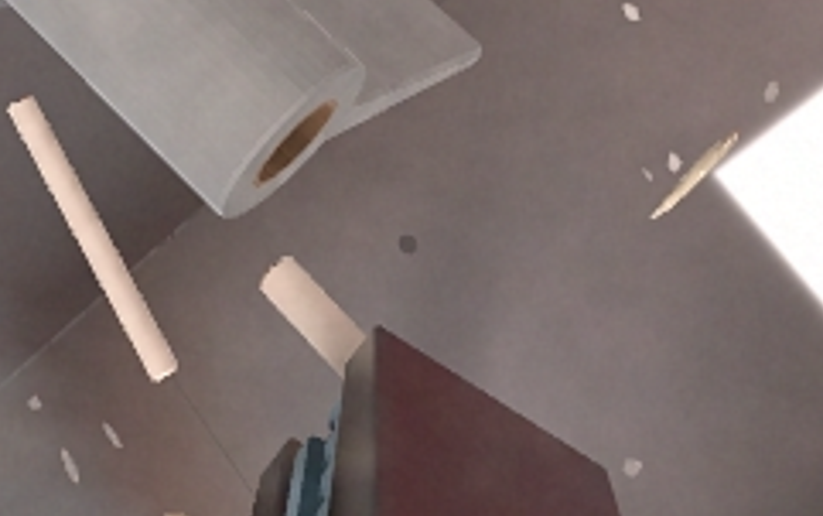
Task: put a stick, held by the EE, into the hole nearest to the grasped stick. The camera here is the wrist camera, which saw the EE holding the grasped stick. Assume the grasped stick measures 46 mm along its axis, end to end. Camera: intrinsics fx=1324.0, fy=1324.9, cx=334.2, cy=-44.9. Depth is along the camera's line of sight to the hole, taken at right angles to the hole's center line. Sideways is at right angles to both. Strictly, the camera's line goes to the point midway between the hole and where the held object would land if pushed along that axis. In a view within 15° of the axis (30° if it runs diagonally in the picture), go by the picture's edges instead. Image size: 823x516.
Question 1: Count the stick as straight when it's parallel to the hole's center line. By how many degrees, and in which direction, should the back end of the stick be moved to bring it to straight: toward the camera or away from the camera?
8°, away from the camera
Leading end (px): (273, 270)
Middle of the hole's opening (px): (296, 143)
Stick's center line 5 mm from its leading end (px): (308, 308)
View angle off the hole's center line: 78°
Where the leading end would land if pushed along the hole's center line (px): (225, 222)
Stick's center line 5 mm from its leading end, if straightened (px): (311, 308)
